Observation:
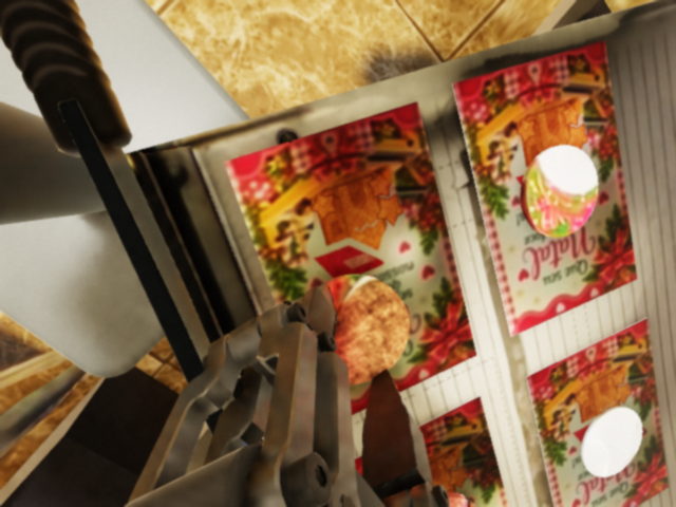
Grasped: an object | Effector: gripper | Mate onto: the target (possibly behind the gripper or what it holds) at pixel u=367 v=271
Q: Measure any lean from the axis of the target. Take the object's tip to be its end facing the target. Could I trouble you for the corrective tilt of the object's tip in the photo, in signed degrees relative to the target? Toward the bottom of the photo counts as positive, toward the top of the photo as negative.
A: +3°

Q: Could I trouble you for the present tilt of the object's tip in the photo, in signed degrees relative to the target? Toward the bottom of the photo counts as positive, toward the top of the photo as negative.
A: -3°

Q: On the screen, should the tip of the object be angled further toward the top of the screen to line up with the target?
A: No

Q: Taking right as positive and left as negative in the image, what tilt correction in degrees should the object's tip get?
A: -7°

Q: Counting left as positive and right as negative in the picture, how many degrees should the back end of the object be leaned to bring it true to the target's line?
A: -7°

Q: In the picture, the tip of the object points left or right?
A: right

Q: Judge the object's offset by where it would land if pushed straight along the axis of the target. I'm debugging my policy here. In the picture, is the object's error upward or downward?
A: Downward

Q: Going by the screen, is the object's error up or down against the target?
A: The error is down on the screen.

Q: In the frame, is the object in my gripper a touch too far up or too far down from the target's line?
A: down

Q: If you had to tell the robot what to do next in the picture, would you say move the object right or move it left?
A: I'd say move it right.

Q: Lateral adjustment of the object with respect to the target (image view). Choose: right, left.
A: Right
